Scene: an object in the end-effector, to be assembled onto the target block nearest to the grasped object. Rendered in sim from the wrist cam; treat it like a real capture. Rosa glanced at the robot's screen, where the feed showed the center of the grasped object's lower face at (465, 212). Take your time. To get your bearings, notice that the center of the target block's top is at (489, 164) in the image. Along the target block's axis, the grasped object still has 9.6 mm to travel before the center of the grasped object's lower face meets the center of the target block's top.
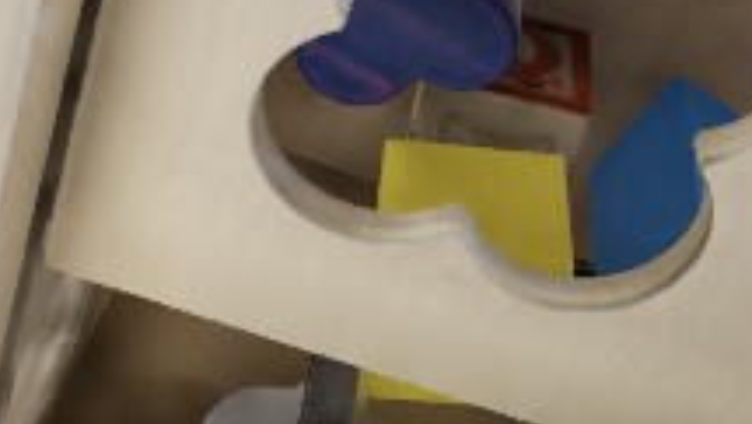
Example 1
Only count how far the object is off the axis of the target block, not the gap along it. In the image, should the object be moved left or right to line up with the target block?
Right
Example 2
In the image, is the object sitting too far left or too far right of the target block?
Left
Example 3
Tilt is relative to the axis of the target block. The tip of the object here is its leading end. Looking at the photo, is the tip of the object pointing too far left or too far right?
It's pointing too far left.
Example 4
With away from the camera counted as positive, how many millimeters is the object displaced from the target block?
4 mm
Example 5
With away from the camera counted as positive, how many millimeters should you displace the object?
-4 mm
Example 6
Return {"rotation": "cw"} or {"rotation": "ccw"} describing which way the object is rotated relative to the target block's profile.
{"rotation": "ccw"}
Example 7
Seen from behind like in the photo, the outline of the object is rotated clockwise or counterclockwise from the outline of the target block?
counterclockwise
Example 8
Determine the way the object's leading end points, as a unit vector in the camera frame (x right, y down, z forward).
[-0.02, -0.64, 0.77]
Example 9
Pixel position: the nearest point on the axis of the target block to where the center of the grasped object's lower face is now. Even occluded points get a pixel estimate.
(485, 196)
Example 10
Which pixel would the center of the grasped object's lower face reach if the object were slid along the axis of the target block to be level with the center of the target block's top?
(469, 179)
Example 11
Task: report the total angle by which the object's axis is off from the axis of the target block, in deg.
4°
